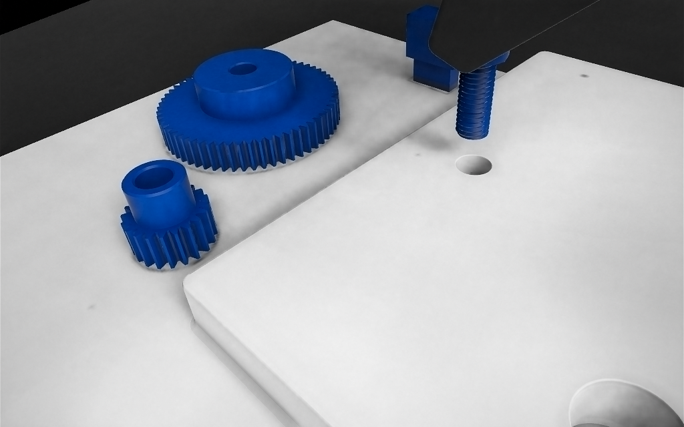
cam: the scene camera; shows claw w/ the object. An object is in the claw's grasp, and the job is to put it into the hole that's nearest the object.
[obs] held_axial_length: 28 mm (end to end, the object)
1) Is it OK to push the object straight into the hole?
No. Shift the object 1.4 mm right and 2.1 mm to the near side. Then slide it straight in.

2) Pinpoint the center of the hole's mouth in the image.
(473, 164)

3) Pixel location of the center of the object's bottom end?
(471, 131)

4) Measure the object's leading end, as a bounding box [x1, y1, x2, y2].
[455, 122, 488, 140]

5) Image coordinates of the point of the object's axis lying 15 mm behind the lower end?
(477, 76)

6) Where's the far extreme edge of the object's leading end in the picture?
(472, 122)

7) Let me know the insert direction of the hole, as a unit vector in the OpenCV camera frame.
[0.06, 0.77, 0.64]

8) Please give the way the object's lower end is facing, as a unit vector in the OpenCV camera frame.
[0.08, 0.75, 0.65]

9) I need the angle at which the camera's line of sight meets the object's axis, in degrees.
58°

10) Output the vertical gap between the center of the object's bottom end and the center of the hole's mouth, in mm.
8.5 mm

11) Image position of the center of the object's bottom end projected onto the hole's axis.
(477, 136)

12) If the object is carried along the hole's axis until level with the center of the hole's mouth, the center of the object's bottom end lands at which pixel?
(468, 159)

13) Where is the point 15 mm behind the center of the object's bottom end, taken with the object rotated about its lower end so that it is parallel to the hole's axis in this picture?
(478, 75)
